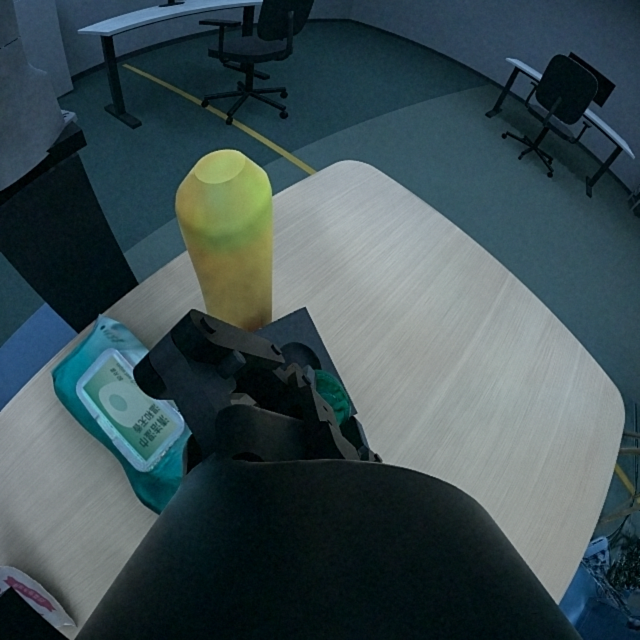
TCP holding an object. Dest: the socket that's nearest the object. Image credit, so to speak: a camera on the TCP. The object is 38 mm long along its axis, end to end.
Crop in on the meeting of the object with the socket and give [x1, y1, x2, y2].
[260, 350, 390, 480]
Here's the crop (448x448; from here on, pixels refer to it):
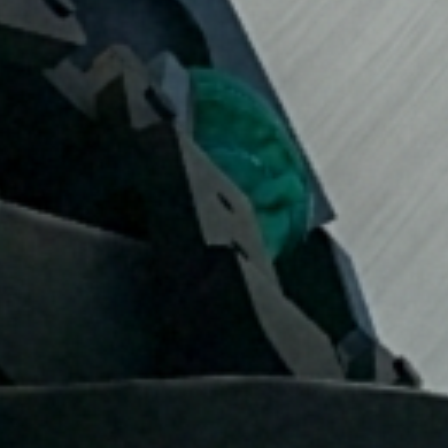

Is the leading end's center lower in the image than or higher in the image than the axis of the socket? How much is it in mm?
lower, 12.6 mm

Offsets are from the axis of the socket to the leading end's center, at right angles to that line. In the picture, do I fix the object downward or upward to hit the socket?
Fix it upward in the picture.

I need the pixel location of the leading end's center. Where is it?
[210, 162]

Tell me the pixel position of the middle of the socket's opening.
[130, 63]

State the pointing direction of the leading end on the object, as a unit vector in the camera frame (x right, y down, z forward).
[-0.07, 0.02, 1.00]

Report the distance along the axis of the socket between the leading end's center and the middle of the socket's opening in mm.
Can't tell exactly when looking along the axis: roughly 18 to 41 mm. A side view would settle it.

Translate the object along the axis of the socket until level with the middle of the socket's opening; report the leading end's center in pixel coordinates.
[186, 122]

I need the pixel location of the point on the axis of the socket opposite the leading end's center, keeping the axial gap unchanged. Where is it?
[145, 94]

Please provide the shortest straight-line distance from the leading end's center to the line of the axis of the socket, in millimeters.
17.0 mm
